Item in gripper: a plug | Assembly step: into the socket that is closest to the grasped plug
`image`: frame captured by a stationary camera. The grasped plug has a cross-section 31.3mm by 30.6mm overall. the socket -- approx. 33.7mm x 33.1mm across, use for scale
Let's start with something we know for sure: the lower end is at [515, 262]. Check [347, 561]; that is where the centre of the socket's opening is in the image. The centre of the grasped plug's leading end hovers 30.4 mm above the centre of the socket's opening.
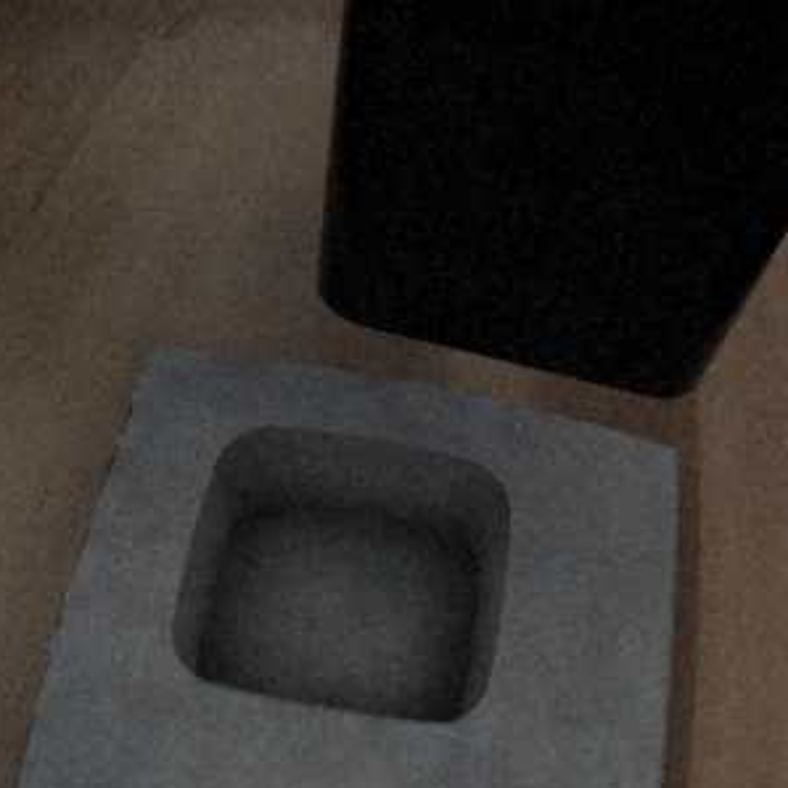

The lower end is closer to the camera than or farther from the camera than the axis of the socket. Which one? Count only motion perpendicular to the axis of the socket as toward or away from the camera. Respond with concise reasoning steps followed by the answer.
Lower end at [515, 262], socket at [347, 561]
Gap along the axis ≈ 30.4 mm
Pushed straight in, it lands at [457, 452]
Its miss has a component of 130.2 px farther from the camera
Scale that way ≈ 7.6 px/mm
Offset = 130.2 / 7.6 = 17.1 mm
Answer: farther
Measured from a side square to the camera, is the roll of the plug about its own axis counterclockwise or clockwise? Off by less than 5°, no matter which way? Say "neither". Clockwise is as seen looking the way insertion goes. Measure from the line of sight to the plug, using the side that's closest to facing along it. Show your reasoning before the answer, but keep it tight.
Across its lower end, its midline runs from [330, 225] to [689, 314]
Square to the camera, that would run from [335, 215] to [690, 326]
So it's rolled about 7° counterclockwise
Answer: counterclockwise
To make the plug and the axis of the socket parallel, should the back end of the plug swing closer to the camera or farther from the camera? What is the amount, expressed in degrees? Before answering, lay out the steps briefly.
Lower end at [515, 262]
20 mm back along its center line: [578, 58]
If it were straight, that would be at [572, 72]
The difference has a component of 17.5 px farther from the camera
At about 5.67 px/mm, that's 17.5 / 5.67 = 3.1 mm
Its back end leans asin(3.1 / 20) = 9° that way, so its lower end points closer to the camera
Answer: 9° closer
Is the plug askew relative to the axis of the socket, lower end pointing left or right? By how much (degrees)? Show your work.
Lower end at [515, 262]
20 mm back along its center line: [578, 58]
If it were straight, that would be at [572, 72]
The difference has a component of 5.2 px right
At about 14.81 px/mm, that's 5.2 / 14.81 = 0.4 mm
Its back end leans asin(0.4 / 20) = 1° that way, so its lower end points left
Answer: 1° left
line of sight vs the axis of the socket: 27°
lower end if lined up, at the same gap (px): [369, 378]
